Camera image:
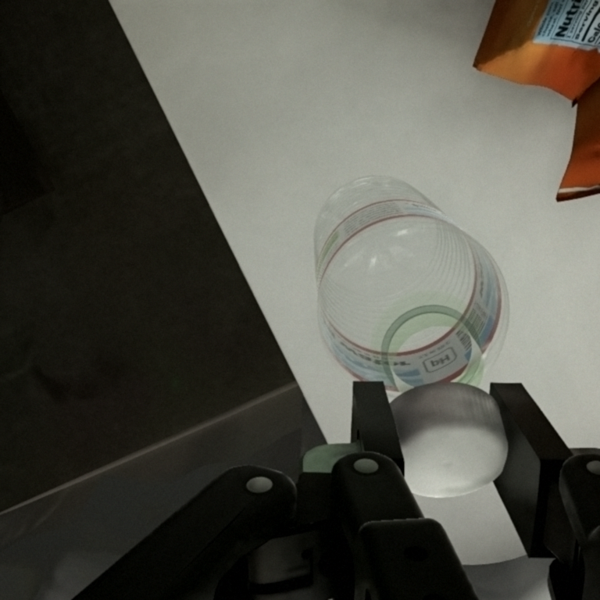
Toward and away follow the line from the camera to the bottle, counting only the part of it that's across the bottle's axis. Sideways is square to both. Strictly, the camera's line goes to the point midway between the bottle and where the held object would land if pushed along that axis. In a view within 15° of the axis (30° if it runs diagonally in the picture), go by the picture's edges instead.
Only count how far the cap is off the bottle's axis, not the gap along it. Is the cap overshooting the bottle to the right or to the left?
left
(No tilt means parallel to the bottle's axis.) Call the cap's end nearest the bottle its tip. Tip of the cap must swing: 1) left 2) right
1
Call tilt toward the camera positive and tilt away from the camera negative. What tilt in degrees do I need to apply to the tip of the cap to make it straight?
-22°
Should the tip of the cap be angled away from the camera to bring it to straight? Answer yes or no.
yes
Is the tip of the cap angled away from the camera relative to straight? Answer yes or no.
no
